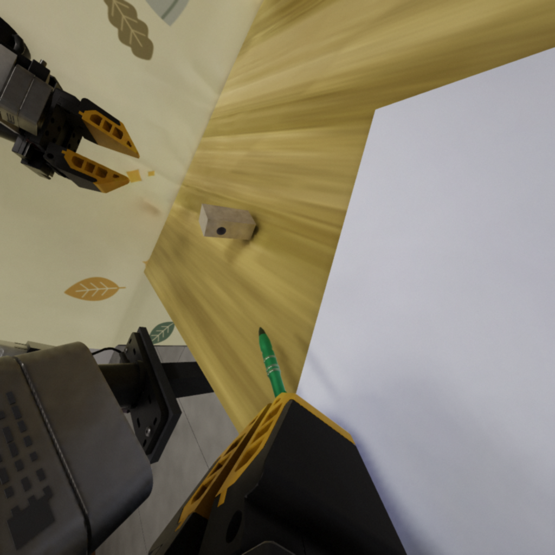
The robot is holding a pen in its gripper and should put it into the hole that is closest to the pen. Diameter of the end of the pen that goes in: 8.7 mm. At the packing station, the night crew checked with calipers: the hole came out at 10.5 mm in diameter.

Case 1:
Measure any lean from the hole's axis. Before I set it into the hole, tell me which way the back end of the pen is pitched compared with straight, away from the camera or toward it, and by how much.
Toward the camera by 15°

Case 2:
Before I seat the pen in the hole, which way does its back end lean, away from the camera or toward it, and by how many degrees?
Toward the camera, by 15 degrees.

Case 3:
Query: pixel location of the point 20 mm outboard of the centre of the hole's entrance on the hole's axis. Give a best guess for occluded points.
(226, 242)

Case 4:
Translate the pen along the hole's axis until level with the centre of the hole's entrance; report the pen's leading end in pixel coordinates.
(222, 234)

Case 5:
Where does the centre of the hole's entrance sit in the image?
(221, 231)

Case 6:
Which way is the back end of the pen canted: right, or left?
It's canted left.

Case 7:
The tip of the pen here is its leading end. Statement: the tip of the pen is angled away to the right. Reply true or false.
true

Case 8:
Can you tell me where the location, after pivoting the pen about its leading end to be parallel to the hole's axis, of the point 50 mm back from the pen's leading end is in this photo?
(286, 391)

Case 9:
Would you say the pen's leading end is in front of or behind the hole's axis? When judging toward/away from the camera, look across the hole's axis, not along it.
behind

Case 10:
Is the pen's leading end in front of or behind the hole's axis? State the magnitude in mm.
behind, 4.9 mm
